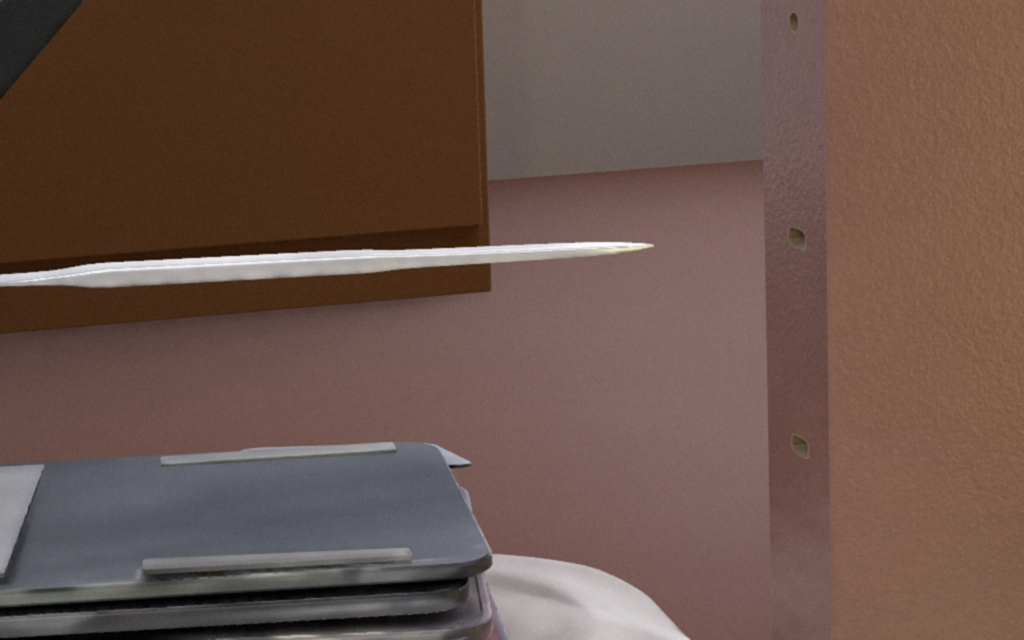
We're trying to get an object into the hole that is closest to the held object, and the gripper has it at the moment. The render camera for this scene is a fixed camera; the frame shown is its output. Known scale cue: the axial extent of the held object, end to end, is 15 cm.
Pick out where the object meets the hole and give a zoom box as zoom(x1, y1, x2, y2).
zoom(450, 30, 880, 460)
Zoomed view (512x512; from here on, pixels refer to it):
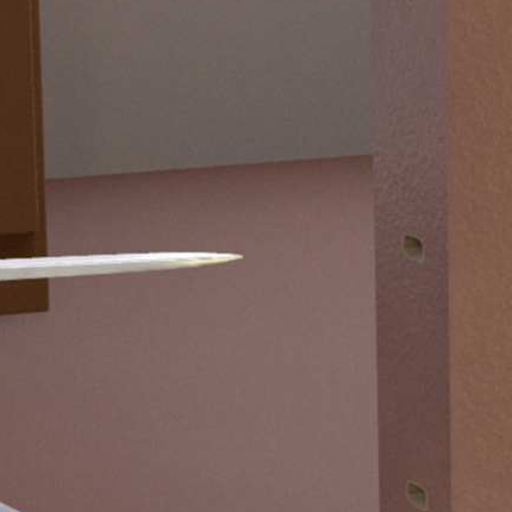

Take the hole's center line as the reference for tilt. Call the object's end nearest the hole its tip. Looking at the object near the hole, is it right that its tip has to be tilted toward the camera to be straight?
Yes

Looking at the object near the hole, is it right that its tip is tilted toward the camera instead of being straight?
No

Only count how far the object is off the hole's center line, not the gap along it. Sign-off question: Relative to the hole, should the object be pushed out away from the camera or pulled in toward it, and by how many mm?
In toward the camera, 2.3 mm

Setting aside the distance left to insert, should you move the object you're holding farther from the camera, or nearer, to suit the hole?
Nearer

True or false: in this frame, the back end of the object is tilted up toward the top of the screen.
True

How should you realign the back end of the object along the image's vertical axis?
Tilt it down
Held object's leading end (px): x=242, y=256
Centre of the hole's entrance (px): x=413, y=248
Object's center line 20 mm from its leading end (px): x=114, y=263
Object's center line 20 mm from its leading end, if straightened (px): x=113, y=271
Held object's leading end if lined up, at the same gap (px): x=249, y=267
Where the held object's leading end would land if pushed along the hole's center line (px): x=405, y=238
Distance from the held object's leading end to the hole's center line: 2.8 mm
